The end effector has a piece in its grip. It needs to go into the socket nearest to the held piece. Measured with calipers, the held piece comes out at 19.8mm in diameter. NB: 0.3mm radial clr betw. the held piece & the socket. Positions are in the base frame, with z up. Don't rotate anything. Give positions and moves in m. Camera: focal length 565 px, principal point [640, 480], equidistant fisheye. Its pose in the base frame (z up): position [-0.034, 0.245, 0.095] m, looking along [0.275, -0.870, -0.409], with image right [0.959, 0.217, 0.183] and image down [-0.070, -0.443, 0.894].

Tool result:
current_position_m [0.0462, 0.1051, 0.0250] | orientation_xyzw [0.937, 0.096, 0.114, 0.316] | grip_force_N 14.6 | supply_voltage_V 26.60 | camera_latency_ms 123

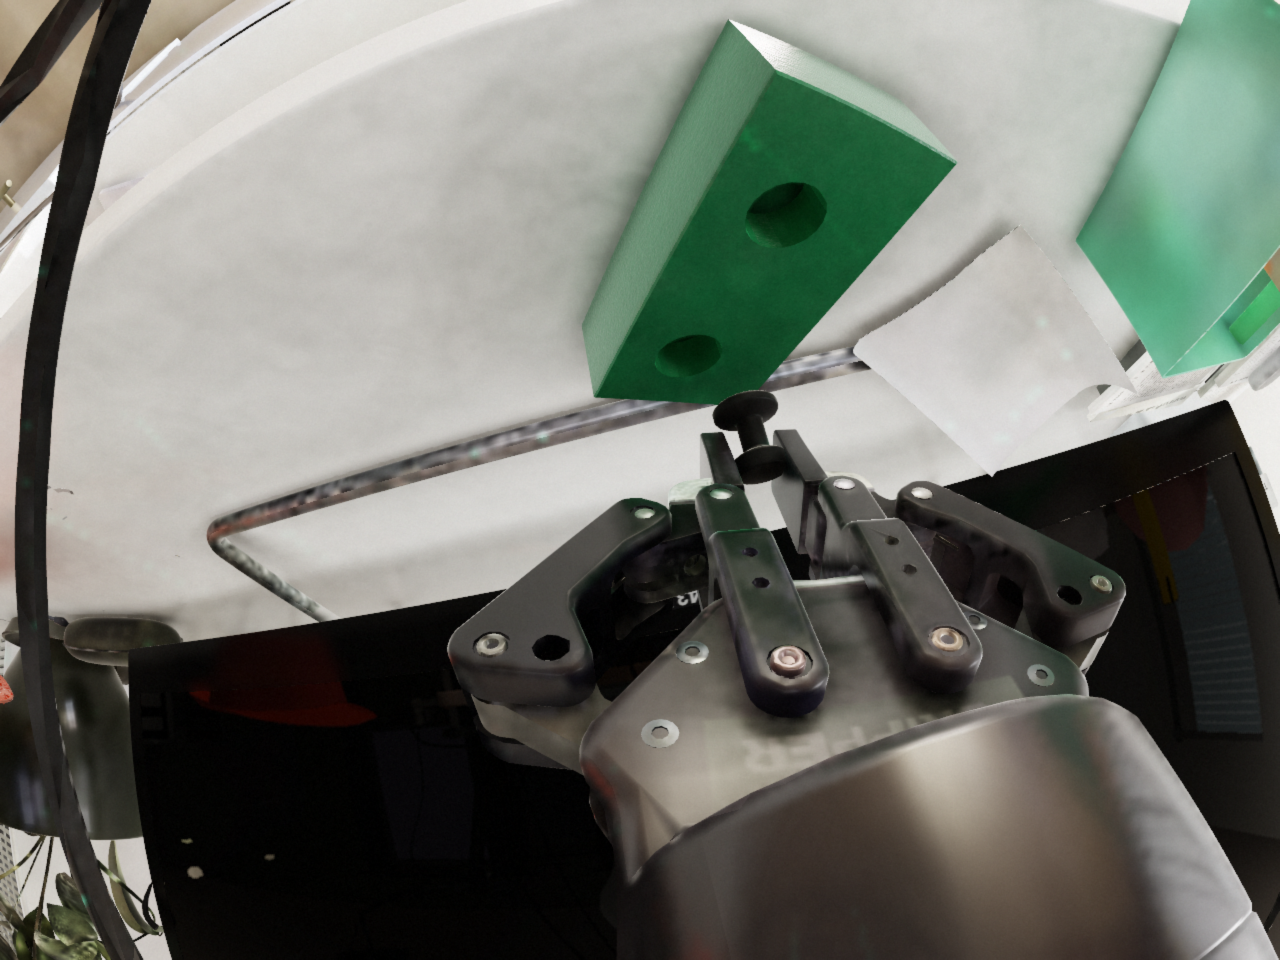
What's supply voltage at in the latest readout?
26.60 V
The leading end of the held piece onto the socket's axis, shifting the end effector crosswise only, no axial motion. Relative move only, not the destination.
[-0.0147, 0.0032, 0.0000]
